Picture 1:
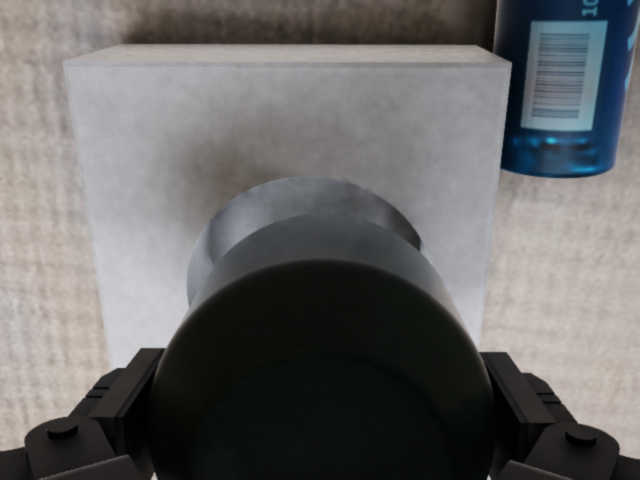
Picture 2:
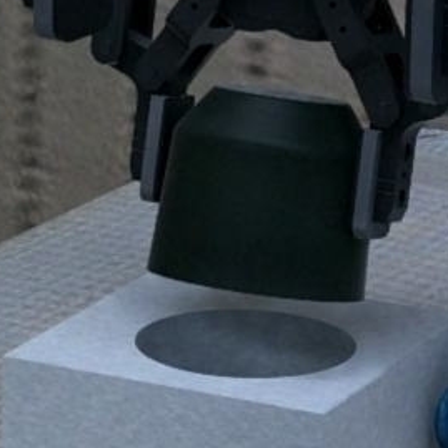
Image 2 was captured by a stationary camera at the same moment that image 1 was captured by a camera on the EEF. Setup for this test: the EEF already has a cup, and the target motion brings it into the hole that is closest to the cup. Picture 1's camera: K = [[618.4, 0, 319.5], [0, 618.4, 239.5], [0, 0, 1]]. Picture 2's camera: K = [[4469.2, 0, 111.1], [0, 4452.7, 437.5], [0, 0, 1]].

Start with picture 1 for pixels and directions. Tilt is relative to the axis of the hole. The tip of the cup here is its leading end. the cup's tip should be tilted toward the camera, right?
yes

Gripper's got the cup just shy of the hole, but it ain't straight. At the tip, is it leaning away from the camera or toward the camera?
Away

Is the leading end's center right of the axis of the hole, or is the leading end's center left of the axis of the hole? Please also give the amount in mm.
Right, 5.2 mm

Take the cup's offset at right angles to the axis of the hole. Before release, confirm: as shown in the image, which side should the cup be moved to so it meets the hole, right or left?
Left

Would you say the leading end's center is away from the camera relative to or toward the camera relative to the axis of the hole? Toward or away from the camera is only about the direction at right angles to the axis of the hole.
Away

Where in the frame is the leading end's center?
[323, 348]

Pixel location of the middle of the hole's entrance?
[309, 295]

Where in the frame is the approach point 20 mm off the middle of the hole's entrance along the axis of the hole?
[306, 328]

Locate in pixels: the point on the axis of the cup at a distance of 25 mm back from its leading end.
[322, 384]

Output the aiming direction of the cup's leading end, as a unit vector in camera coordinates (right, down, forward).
[0.01, -0.17, 0.99]

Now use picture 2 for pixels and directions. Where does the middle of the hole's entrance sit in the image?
[245, 343]

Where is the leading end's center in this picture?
[255, 283]

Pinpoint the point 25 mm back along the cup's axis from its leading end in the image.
[265, 212]

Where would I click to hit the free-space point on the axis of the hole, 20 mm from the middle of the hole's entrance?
[247, 288]

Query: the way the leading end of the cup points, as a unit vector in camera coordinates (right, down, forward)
[-0.14, 0.98, 0.14]

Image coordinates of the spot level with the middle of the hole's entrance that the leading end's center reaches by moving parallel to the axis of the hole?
[253, 348]

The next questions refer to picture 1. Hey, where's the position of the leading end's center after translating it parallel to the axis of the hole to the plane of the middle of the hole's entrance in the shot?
[325, 307]
